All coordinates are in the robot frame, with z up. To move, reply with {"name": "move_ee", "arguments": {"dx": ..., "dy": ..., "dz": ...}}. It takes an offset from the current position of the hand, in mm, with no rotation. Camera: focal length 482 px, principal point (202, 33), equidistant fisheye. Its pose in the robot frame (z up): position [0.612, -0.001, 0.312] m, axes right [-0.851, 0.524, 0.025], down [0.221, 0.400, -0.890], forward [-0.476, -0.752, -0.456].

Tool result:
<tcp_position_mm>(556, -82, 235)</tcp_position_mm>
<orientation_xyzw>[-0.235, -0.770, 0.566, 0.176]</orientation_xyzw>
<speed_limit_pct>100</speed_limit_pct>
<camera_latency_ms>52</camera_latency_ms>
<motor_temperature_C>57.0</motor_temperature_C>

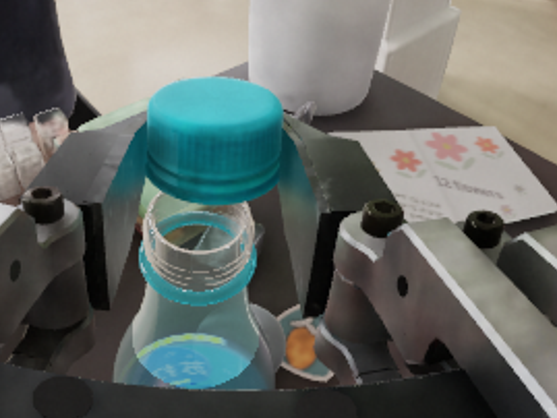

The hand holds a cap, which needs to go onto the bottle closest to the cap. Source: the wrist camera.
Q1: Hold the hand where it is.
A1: {"name": "move_ee", "arguments": {"dx": 0, "dy": 0, "dz": 0}}
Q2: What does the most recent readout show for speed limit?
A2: 100%
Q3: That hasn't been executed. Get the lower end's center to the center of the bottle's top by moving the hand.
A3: {"name": "move_ee", "arguments": {"dx": 7, "dy": 6, "dz": -8}}
